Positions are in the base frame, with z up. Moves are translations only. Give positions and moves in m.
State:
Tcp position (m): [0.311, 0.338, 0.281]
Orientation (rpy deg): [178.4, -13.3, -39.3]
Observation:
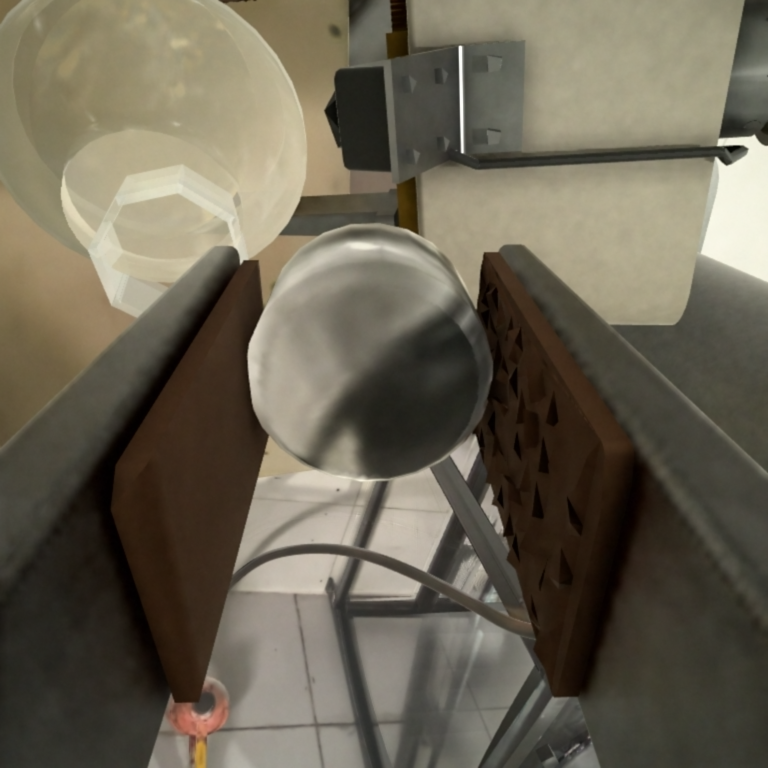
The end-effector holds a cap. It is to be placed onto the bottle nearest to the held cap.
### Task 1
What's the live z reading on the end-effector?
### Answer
0.281
